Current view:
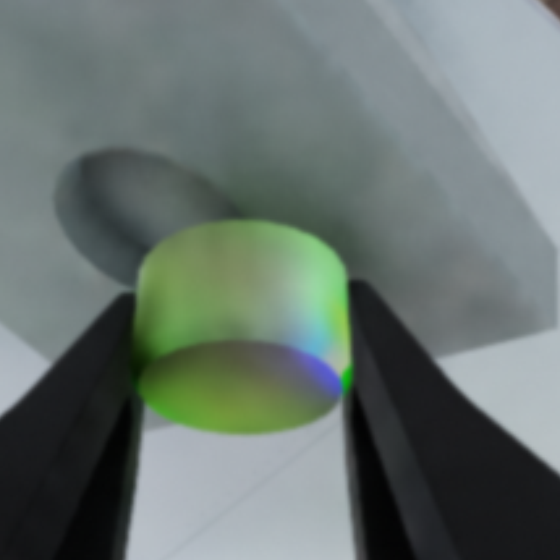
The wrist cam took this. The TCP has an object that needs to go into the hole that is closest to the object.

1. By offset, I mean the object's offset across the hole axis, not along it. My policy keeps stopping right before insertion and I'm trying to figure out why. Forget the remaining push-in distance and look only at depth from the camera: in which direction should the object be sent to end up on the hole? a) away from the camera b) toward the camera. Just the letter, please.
a
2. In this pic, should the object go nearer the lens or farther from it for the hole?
Farther
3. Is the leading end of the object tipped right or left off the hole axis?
Left
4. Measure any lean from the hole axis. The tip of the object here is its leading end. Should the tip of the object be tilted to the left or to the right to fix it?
The tip should be tilted to the right.
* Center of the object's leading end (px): (243, 284)
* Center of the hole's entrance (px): (151, 230)
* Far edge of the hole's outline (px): (130, 288)
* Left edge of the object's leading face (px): (141, 265)
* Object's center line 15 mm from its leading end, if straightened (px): (211, 368)
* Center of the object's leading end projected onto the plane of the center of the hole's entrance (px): (260, 239)
